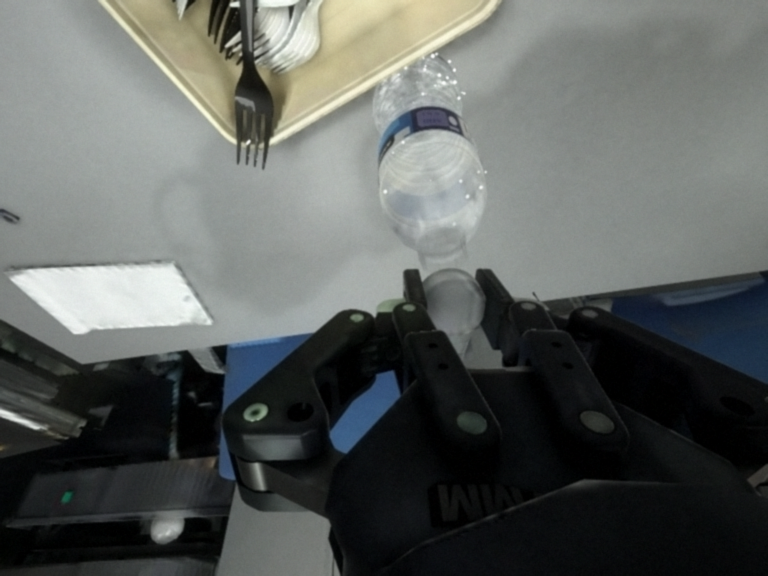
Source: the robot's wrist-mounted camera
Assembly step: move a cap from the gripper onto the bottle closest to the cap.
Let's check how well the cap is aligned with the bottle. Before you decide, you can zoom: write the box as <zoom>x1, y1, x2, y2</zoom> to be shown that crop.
<zoom>390, 210, 530, 350</zoom>
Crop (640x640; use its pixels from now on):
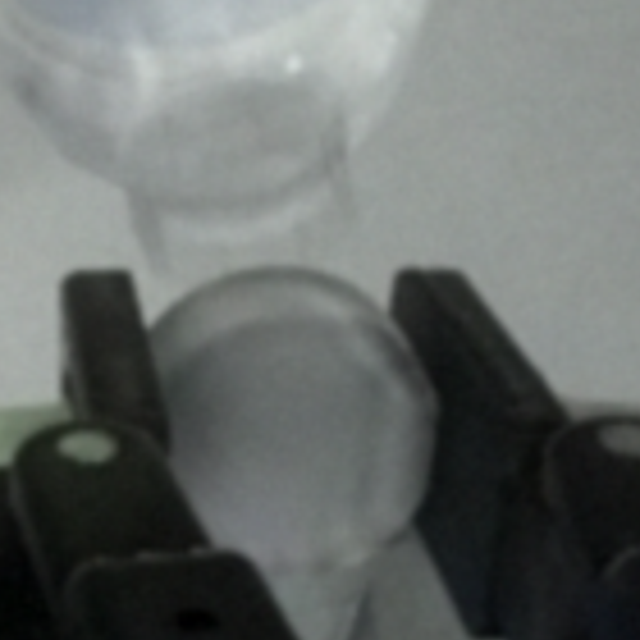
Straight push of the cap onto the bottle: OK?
Not yet. Swing the cap's tail end 5.7° left and 24.3° to the far side, pivoting on its leading end. Shift the cap 1.0 mm right and 4.5 mm to the near side. Then slide it straight on.
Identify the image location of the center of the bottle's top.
[245, 222]
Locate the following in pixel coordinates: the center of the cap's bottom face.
[264, 397]
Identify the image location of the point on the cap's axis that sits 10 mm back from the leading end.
[283, 444]
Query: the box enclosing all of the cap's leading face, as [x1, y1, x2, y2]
[118, 261, 410, 524]
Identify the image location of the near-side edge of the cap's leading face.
[235, 266]
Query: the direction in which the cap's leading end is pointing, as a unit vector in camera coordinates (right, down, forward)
[-0.01, -0.42, 0.91]
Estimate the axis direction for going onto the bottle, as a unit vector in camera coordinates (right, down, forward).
[-0.02, -0.77, 0.64]
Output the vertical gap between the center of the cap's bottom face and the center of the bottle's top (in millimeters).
20.2
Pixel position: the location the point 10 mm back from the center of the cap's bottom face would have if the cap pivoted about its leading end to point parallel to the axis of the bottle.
[278, 478]
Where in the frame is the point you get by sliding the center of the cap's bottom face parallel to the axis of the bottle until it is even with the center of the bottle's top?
[240, 252]
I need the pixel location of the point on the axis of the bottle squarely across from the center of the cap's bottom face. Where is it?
[270, 368]
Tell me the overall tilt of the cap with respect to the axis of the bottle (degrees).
24.9
